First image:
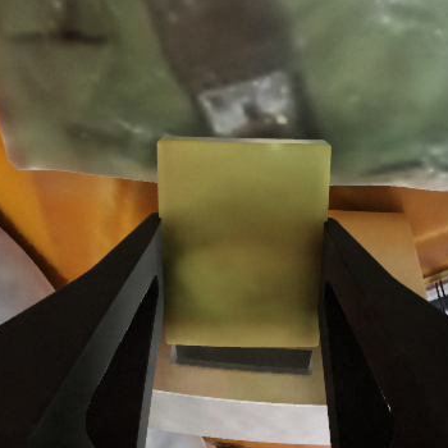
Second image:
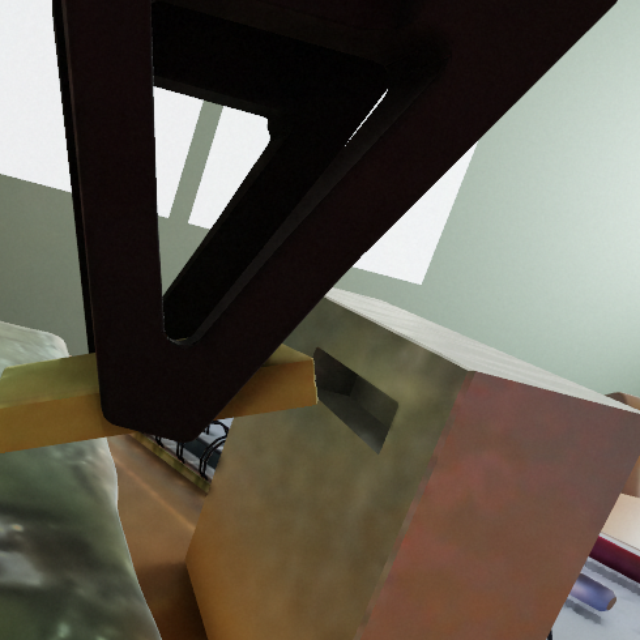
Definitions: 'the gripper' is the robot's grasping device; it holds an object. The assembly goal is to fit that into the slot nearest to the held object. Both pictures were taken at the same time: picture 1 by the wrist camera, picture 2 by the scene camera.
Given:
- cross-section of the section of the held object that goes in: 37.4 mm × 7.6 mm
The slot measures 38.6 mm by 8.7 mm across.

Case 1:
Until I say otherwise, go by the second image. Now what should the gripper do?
Tilt the object's rear end 23° toward the top of the picture and 2° to the near side, pivoting on its leading end. Roll it 5° clockwise, as seen from its rear end. Move the object 2.8 mm toward the bottom of the picture. Then push it straight in.

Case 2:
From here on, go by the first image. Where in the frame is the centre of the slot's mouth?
(241, 358)

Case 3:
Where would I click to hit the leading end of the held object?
(242, 340)

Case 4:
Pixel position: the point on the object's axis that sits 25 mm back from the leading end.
(243, 249)

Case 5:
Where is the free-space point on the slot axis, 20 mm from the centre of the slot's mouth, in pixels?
(242, 314)

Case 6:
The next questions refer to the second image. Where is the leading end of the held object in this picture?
(281, 359)

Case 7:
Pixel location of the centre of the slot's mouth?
(343, 392)

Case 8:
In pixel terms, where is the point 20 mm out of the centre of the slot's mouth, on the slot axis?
(236, 364)

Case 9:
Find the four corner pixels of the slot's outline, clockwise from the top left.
(317, 344), (399, 403), (378, 455), (302, 384)

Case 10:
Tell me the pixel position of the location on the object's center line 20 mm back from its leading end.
(169, 376)

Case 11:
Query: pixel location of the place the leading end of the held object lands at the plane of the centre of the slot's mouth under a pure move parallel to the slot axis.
(348, 377)

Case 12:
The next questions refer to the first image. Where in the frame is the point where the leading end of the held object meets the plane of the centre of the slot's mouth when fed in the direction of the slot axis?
(241, 366)
